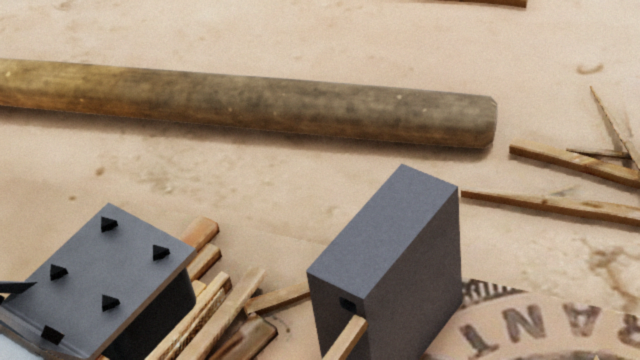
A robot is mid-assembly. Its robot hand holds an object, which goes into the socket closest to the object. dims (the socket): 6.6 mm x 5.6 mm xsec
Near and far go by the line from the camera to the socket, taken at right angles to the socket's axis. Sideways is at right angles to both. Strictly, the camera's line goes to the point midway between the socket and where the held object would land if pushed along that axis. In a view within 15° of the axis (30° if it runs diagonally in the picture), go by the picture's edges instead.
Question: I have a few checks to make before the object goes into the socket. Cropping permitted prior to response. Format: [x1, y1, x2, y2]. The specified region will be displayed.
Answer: [310, 260, 410, 360]
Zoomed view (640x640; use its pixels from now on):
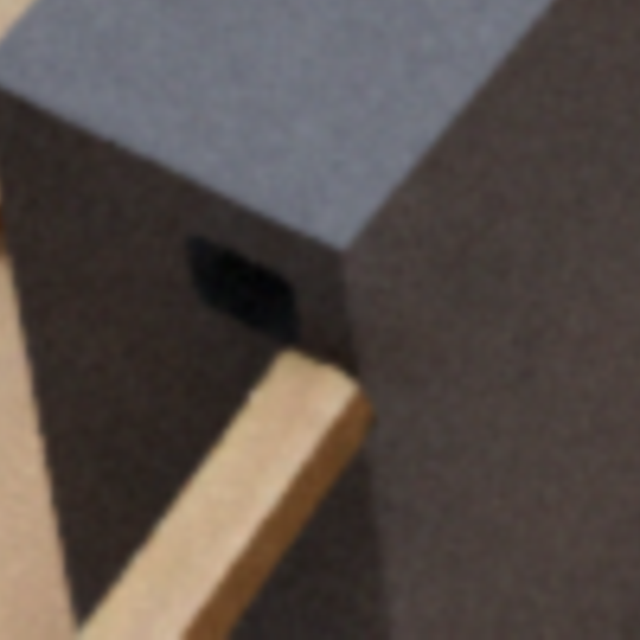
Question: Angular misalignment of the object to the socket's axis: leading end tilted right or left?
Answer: left
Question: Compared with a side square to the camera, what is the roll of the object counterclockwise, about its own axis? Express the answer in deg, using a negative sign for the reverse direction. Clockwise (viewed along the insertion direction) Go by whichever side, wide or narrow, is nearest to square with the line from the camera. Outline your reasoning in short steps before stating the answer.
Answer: Across its leading end, its midline runs from (291, 368) to (368, 402)
Square to the camera, that would run from (289, 356) to (370, 414)
So it's rolled about 35° counterclockwise
=> 35
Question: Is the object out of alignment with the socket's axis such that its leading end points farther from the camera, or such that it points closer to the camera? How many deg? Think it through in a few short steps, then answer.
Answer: If it were straight, the object would be seen about 62° from end-on
It's seen about 73° from end-on
Its tail end leans 73 - 62 = 11° farther from the camera, so its leading end points closer to the camera
=> 11° closer
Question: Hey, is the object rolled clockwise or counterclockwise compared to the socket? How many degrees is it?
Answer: 9° counterclockwise
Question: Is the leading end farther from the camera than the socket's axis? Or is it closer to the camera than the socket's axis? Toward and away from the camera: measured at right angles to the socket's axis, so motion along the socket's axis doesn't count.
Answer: closer
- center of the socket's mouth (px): (243, 290)
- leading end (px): (329, 385)
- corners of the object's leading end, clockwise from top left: (276, 344), (354, 378), (383, 426), (306, 392)
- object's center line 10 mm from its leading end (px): (217, 546)
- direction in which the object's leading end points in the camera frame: [0.56, -0.74, 0.37]
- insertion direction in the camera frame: [0.58, -0.62, 0.53]
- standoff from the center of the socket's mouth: 2.3 mm
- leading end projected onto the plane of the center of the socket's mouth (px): (355, 354)
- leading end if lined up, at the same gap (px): (217, 321)
